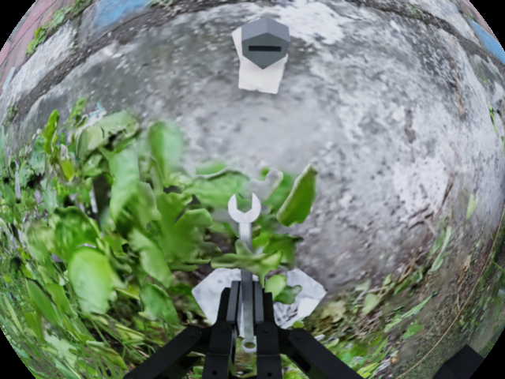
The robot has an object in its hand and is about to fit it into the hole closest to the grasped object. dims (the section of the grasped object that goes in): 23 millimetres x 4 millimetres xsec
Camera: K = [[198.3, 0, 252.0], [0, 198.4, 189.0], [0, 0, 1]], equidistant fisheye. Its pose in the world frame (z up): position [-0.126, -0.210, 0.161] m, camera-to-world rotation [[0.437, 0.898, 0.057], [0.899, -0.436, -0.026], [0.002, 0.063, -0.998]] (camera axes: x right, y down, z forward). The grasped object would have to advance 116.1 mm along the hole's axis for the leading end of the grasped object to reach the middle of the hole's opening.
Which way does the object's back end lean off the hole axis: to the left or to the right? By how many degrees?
0.8 degrees right
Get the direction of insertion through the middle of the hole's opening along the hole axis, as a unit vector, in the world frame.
[-0.90, 0.43, 0.00]
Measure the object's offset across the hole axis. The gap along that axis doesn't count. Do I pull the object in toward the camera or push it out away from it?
Push it out away from the camera, 6.7 mm.
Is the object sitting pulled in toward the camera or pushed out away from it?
Pulled in toward the camera, 6.7 mm.
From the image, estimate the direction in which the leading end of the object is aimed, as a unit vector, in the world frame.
[-0.91, 0.42, 0.00]
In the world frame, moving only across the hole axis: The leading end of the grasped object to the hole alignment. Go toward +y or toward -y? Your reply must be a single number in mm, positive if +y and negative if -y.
15.5
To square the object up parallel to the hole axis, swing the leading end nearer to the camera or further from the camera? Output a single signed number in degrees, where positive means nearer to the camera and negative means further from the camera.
0.0
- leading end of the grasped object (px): (244, 192)
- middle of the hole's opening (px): (265, 48)
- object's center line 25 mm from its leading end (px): (245, 228)
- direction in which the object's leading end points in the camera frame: [-0.02, -1.00, -0.06]
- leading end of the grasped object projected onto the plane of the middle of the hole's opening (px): (243, 44)
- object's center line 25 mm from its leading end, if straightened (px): (244, 228)
